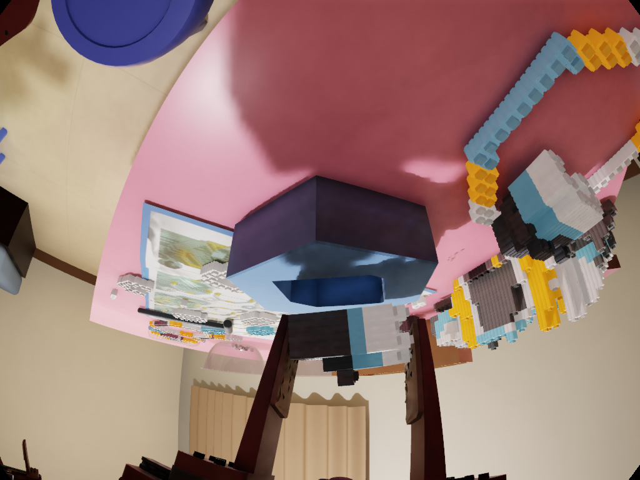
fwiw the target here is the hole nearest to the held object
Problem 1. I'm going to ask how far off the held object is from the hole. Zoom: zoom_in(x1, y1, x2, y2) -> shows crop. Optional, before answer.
zoom_in(180, 170, 460, 450)
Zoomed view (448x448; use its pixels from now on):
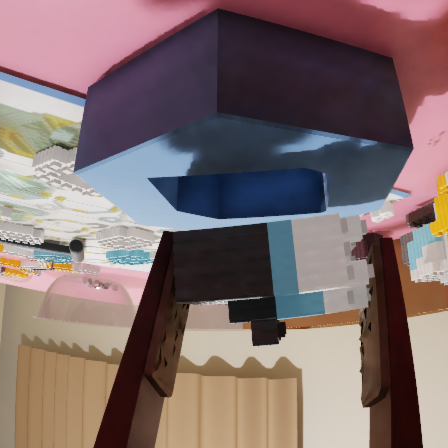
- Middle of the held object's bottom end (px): [274, 235]
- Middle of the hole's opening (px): [247, 198]
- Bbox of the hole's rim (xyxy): [147, 168, 331, 218]
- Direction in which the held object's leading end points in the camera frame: [-0.07, -0.89, 0.45]
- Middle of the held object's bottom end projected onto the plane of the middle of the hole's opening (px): [272, 194]
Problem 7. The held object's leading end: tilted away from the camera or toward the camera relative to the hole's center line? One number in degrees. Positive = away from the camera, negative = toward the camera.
-3
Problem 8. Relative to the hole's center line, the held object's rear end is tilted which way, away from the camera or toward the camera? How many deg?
3° away
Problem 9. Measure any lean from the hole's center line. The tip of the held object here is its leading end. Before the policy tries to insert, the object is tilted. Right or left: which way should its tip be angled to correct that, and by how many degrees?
Right, 4 degrees
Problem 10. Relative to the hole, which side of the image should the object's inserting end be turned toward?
Right
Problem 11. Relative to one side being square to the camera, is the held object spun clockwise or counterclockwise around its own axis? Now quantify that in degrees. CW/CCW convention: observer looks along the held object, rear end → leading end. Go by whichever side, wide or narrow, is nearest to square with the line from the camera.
2° counterclockwise
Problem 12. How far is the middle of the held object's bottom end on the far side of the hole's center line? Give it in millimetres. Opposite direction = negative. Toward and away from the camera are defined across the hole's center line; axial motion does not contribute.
-2.7
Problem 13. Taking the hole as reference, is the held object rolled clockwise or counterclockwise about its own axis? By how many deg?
0°
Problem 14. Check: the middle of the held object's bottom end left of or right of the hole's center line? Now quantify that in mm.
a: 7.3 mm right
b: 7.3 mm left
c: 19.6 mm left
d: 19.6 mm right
a
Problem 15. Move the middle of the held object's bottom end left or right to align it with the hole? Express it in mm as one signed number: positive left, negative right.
7.3
